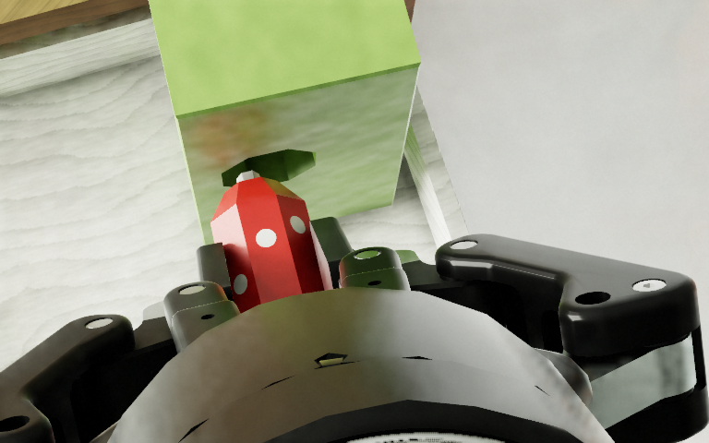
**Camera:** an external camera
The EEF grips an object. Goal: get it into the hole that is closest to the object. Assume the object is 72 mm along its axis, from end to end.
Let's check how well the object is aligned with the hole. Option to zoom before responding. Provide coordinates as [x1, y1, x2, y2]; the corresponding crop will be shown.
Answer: [80, 90, 350, 360]
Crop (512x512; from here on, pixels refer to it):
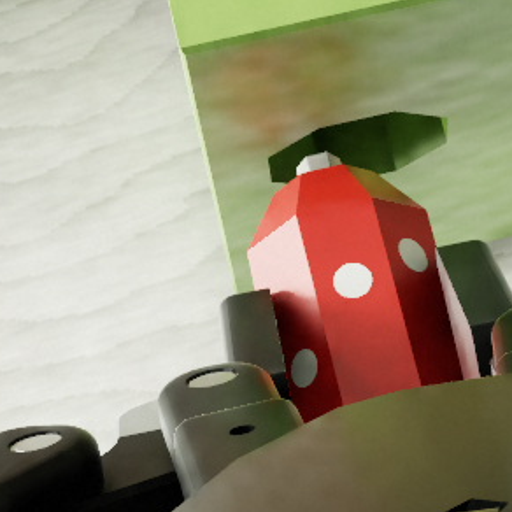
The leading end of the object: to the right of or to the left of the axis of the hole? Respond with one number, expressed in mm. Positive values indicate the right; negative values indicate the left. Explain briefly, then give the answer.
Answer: Leading end at [317, 162], hole at [358, 150]
Gap along the axis ≈ 1.4 mm
Pushed straight in, it lands at [315, 151]
Its miss has a component of 43.0 px to the left
Scale that way ≈ 8.1 px/mm
Offset = 43.0 / 8.1 = 5.3 mm
Answer: -5.3
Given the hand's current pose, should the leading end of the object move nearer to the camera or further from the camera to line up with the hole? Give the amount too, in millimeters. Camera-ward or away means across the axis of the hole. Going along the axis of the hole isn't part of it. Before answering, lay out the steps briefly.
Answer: Leading end at [317, 162], hole at [358, 150]
Gap along the axis ≈ 1.4 mm
Pushed straight in, it lands at [315, 151]
Its miss has a component of 8.9 px nearer to the camera
Scale that way ≈ 2.6 px/mm
Offset = 8.9 / 2.6 = 3.4 mm
Answer: Further, 3.4 mm
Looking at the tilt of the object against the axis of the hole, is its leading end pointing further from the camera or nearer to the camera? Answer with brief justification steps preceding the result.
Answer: If it were straight, the object would be seen about 71° from end-on
It's seen about 62° from end-on
Its tail end leans 71 - 62 = 9° nearer to the camera, so its leading end points further from the camera
Answer: Further
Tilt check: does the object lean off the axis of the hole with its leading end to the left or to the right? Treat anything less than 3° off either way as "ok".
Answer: ok
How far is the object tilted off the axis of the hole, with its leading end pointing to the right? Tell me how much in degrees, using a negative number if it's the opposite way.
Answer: -1
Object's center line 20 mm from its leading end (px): [354, 305]
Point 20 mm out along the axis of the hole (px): [395, 300]
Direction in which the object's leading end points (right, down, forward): [-0.25, -0.87, 0.43]
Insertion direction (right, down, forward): [-0.24, -0.93, 0.27]
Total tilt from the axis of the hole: 9°
